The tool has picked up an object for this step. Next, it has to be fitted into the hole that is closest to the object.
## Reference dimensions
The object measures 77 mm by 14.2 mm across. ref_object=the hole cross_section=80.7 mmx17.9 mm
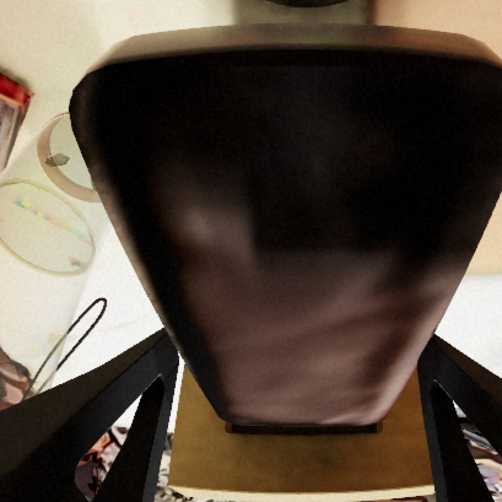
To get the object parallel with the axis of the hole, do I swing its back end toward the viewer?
no
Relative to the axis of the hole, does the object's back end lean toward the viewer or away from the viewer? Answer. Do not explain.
toward
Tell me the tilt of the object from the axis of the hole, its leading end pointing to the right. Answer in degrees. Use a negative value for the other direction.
0
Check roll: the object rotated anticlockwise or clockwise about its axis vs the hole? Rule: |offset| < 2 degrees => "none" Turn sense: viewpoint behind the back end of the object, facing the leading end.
none
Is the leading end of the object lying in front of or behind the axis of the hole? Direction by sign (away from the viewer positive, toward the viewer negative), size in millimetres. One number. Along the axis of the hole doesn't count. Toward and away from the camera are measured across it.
-2
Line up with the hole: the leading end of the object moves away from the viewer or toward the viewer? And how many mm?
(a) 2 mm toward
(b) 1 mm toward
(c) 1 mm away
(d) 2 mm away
d
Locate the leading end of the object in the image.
[302, 413]
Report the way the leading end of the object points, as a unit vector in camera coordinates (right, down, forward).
[-0.01, 0.66, 0.75]
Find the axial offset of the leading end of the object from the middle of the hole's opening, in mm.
14
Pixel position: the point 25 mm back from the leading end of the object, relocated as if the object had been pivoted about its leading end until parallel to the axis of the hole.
[302, 394]
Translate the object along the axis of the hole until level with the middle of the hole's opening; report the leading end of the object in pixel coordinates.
[302, 422]
